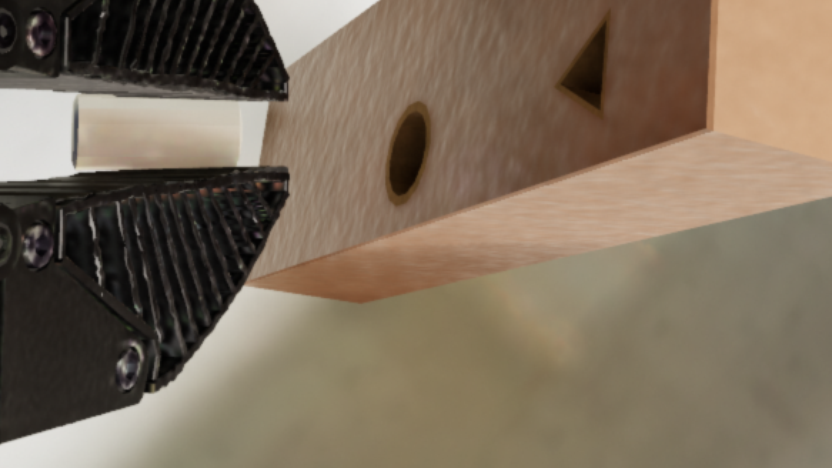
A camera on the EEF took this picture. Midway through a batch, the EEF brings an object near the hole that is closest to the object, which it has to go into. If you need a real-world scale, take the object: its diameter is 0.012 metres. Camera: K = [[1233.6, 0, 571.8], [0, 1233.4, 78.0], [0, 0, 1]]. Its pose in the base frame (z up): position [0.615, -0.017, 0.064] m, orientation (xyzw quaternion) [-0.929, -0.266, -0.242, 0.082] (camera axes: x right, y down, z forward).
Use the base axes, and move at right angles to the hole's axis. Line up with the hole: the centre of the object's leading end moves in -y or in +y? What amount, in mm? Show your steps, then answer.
Move down in the image ≈ -2.7 mm, along [0.33, -0.94, -0.04]
Move away from the camera ≈ -9.5 mm, along [-0.01, 0.04, -1.00]
y: -2.7 × -0.94 + -9.5 × 0.04 = 2.2 mm
Answer: +y, 2.2 mm

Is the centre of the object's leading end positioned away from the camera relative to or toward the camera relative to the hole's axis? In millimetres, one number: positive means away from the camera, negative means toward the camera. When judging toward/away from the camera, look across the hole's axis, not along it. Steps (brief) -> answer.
Leading end at (237, 133), hole at (407, 153)
Gap along the axis ≈ 26.3 mm
Pushed straight in, it lands at (384, 164)
Its miss has a component of 20.3 px away from the camera
Scale that way ≈ 2.14 px/mm
Offset = 20.3 / 2.14 = 9.5 mm
Answer: +9.5

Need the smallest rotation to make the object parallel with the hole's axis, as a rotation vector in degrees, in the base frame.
[-2, 5, -12]

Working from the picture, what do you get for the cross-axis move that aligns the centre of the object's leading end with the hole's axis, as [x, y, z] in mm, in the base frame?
[-0.7, 2.1, 9.6]

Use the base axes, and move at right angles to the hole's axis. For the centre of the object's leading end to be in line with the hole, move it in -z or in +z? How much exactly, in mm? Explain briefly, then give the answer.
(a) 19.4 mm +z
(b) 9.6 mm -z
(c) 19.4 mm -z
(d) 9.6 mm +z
Move down in the image ≈ -2.7 mm, along [0.33, -0.94, -0.04]
Move away from the camera ≈ -9.5 mm, along [-0.01, 0.04, -1.00]
z: -2.7 × -0.04 + -9.5 × -1.0 = 9.6 mm
Answer: d

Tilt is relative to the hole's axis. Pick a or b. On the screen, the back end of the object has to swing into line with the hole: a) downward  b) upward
b

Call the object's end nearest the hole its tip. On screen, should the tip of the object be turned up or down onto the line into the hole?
down

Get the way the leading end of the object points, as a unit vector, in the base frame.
[0.86, 0.51, 0.09]

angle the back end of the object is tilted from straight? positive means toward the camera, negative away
-4°

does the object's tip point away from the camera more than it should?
no

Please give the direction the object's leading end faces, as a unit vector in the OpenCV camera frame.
[0.91, 0.03, 0.42]
